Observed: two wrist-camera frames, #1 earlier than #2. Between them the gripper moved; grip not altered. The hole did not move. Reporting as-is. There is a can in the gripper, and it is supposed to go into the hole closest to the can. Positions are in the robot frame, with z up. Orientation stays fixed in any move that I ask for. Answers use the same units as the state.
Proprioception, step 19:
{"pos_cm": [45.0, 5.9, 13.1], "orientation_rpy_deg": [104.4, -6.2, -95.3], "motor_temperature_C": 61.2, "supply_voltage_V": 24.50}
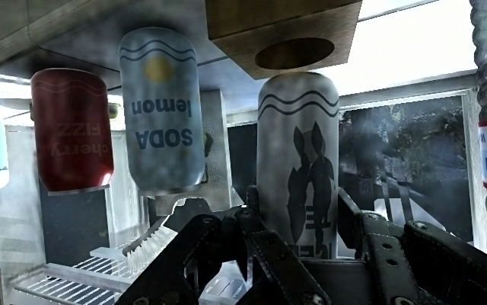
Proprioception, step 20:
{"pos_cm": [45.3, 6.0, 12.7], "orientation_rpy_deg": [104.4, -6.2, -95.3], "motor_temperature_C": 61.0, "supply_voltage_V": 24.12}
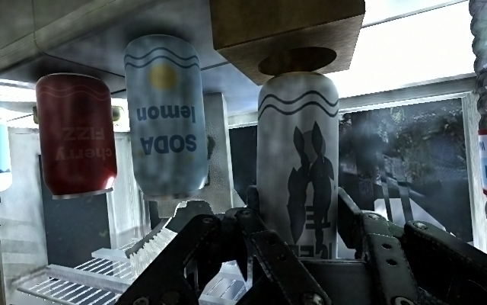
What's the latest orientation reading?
[104.4, -6.2, -95.3]

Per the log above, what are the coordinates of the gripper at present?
[45.3, 6.0, 12.7]
